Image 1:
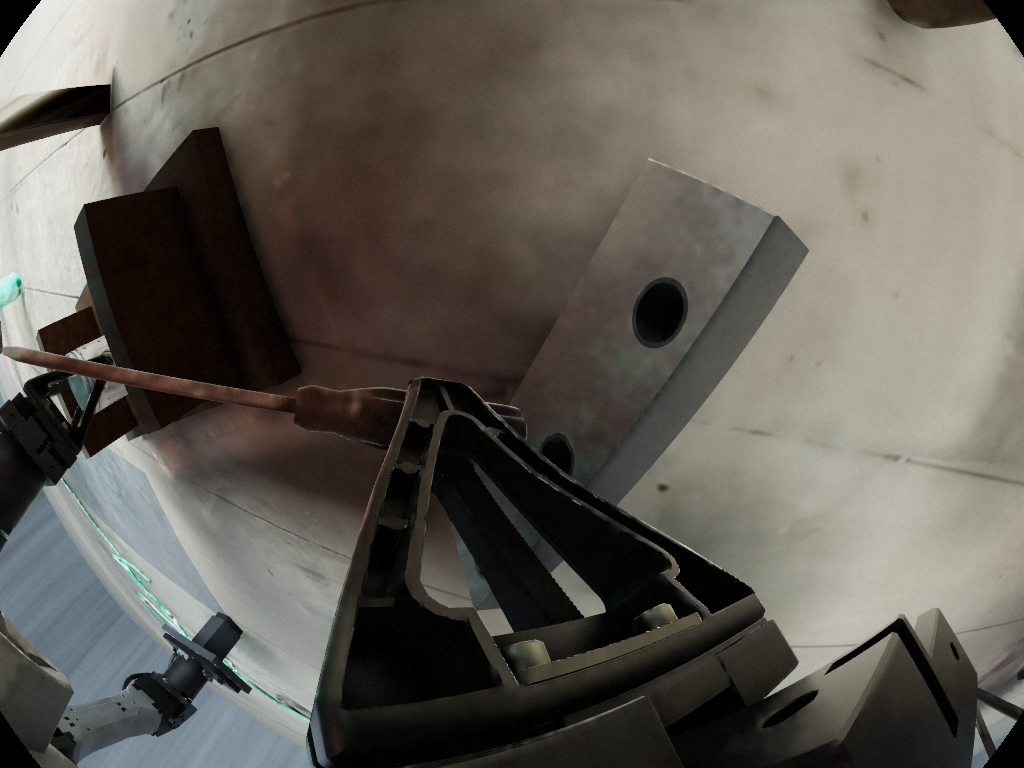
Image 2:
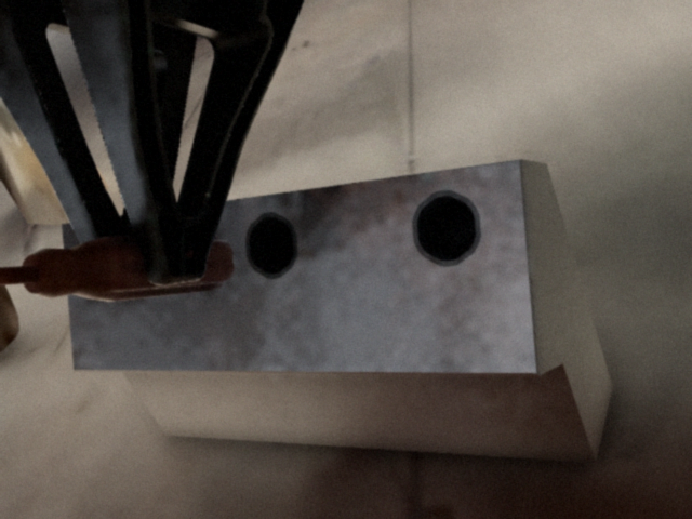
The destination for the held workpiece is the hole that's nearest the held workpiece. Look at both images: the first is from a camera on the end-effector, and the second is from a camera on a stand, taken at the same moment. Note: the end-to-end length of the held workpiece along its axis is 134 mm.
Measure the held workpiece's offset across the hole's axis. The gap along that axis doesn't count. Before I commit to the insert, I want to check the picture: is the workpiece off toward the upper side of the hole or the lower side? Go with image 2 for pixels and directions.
It's off toward the lower side in the picture.

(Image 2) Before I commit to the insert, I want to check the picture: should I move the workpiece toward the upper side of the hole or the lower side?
Move it toward the upper side in the picture.

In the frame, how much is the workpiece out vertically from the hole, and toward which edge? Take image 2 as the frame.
3.3 mm, toward the bottom edge

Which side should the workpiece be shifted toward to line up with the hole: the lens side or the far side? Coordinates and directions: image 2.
the lens side
